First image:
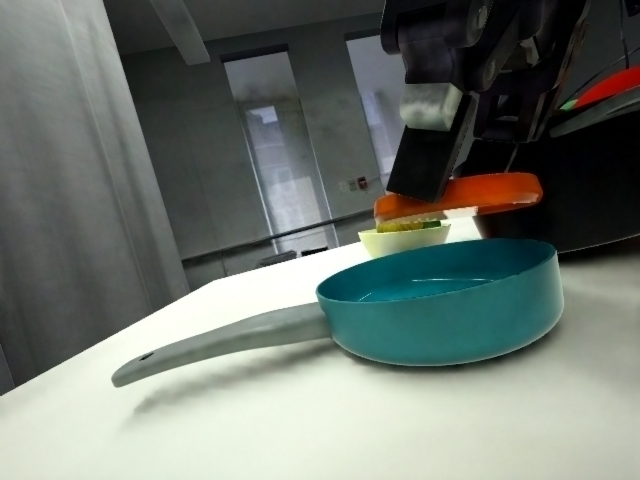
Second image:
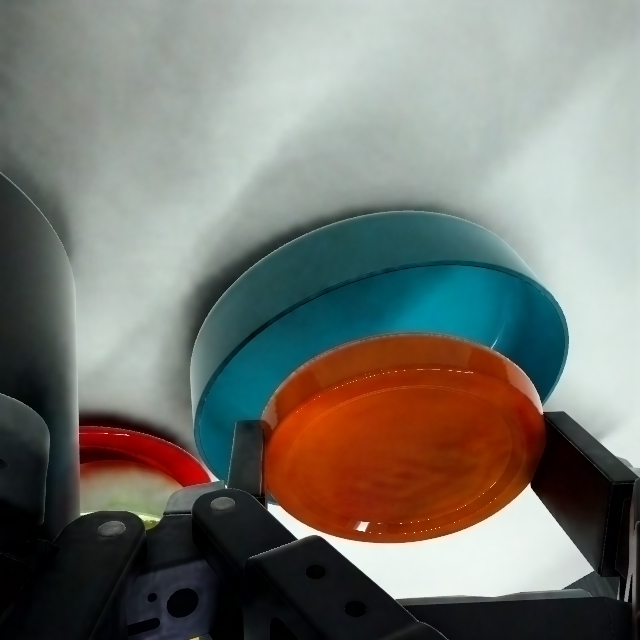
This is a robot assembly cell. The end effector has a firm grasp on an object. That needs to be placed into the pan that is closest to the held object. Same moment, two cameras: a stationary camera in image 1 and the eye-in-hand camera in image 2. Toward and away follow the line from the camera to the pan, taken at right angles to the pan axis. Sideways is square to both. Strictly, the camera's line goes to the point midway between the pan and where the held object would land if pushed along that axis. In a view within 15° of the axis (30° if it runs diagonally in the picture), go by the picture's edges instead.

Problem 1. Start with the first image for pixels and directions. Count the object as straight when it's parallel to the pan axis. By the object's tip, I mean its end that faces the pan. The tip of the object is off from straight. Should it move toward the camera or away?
away
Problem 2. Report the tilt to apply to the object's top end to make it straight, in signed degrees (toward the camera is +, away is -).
+7°
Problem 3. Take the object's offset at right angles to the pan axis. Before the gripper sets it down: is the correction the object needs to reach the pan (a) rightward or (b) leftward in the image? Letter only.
b
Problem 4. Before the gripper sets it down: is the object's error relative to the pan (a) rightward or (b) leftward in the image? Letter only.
a
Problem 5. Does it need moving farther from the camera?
Yes.
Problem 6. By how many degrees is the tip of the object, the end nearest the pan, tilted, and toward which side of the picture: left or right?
7° to the left
